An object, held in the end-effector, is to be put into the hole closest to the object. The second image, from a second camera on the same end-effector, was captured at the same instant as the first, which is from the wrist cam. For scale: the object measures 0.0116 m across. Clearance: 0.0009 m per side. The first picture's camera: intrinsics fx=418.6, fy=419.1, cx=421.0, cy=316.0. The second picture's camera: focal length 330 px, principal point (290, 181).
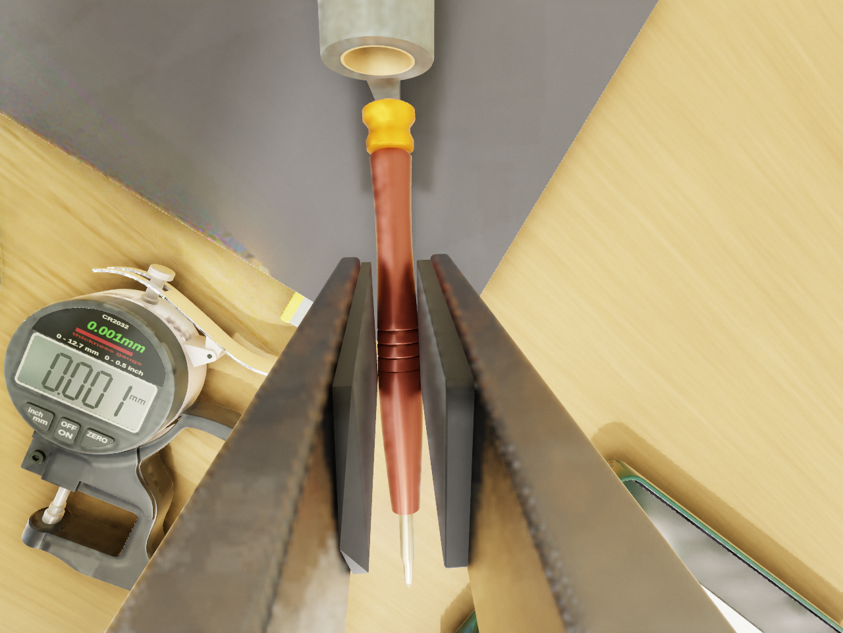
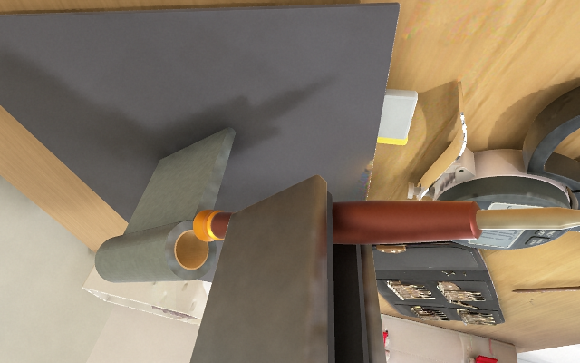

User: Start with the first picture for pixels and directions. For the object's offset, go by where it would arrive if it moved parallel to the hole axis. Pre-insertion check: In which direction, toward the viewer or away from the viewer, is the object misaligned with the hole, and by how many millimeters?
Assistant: Away from the viewer, 8.1 mm
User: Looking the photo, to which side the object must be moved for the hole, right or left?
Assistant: Left
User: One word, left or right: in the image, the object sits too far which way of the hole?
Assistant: right
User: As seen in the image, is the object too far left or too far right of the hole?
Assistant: Too far right
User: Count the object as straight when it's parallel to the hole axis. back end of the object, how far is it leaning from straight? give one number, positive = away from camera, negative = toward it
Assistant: -8°
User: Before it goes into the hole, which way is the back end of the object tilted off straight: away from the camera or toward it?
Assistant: The back end is tilted 8° toward the camera.
